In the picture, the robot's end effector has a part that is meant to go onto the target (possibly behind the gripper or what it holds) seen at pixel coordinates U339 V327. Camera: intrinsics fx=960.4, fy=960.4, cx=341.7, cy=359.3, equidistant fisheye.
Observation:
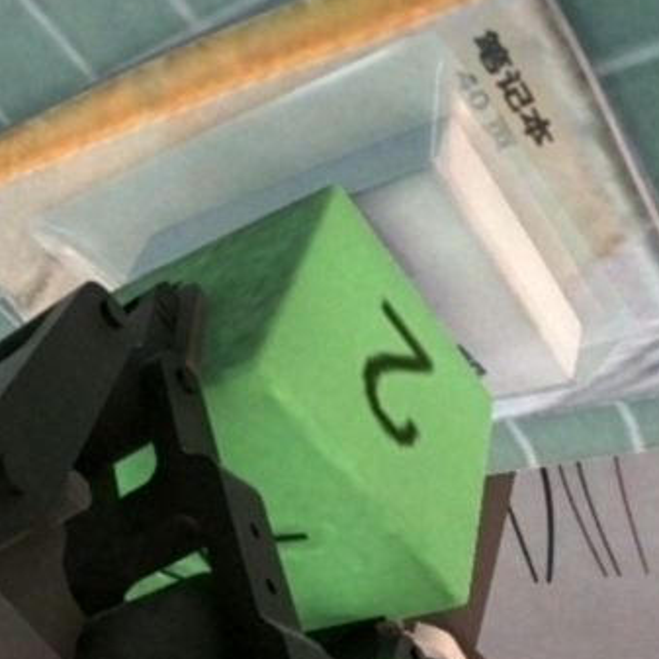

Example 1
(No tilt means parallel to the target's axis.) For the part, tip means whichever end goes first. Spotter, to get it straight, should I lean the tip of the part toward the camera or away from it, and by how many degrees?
Toward the camera, 14°
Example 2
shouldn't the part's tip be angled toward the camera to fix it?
yes
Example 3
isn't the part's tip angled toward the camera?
no
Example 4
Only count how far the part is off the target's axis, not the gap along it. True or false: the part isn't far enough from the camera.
True
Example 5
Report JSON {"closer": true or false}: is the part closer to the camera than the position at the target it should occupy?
{"closer": true}
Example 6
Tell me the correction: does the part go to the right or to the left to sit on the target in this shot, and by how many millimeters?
To the right, 8.5 millimeters
